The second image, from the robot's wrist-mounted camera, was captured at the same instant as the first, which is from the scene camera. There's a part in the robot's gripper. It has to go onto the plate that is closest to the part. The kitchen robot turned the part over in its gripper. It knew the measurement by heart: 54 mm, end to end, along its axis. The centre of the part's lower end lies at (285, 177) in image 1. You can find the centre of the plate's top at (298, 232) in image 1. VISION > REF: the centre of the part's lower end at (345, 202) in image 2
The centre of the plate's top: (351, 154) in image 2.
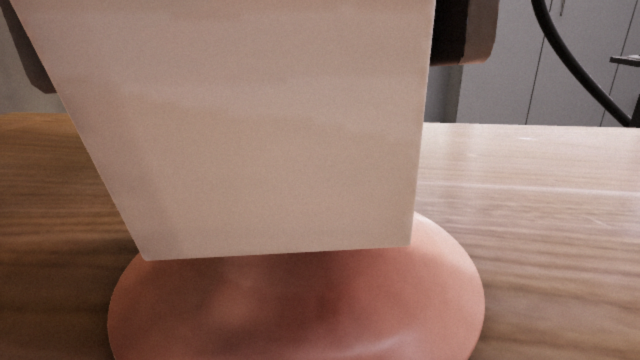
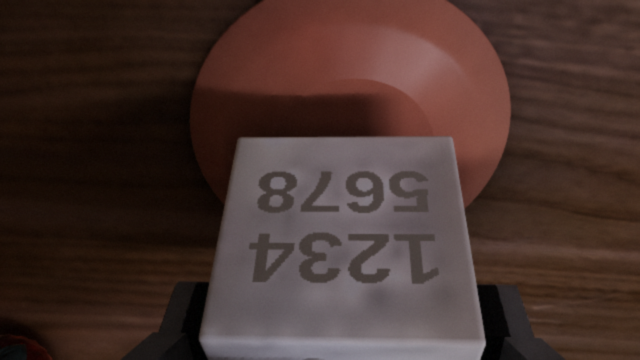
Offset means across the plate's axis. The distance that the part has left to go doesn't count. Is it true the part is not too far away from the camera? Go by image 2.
No
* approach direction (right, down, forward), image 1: [0.01, 0.92, 0.39]
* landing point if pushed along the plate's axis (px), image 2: (342, 165)
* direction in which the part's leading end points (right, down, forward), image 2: [0.04, -0.75, 0.66]
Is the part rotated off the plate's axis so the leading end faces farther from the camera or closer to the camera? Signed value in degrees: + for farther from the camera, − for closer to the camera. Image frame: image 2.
-12
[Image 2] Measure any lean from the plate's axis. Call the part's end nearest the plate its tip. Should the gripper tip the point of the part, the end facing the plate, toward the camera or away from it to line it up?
Away from it
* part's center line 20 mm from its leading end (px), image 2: (344, 264)
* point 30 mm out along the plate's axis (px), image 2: (357, 219)
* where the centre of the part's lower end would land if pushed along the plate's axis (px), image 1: (288, 239)
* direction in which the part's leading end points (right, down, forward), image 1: [0.07, 0.81, 0.58]
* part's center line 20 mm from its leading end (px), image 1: (273, 103)
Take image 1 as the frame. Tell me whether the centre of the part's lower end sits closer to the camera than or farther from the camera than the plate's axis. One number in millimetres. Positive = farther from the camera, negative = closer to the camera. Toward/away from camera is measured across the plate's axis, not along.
-3.5
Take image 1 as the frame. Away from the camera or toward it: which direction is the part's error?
Toward the camera.
